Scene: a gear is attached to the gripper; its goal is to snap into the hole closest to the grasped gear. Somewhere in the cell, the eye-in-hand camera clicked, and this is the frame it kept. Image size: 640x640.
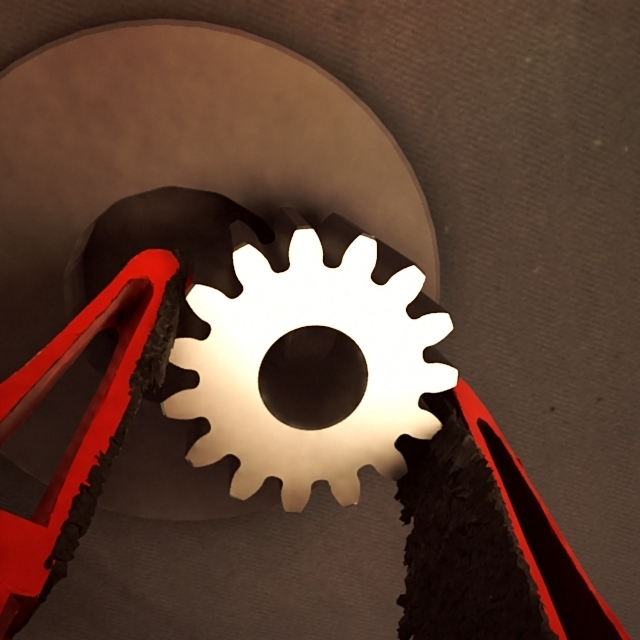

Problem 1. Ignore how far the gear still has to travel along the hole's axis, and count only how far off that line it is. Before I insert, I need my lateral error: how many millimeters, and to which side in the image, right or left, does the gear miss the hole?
20.3 mm, right
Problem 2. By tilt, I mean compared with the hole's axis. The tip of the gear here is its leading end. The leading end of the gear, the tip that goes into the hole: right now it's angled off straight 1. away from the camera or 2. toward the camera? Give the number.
1
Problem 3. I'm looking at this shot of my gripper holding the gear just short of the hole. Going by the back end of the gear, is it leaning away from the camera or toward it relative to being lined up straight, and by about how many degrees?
Toward the camera, 6°
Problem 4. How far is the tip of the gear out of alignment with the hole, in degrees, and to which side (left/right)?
3 degrees, left
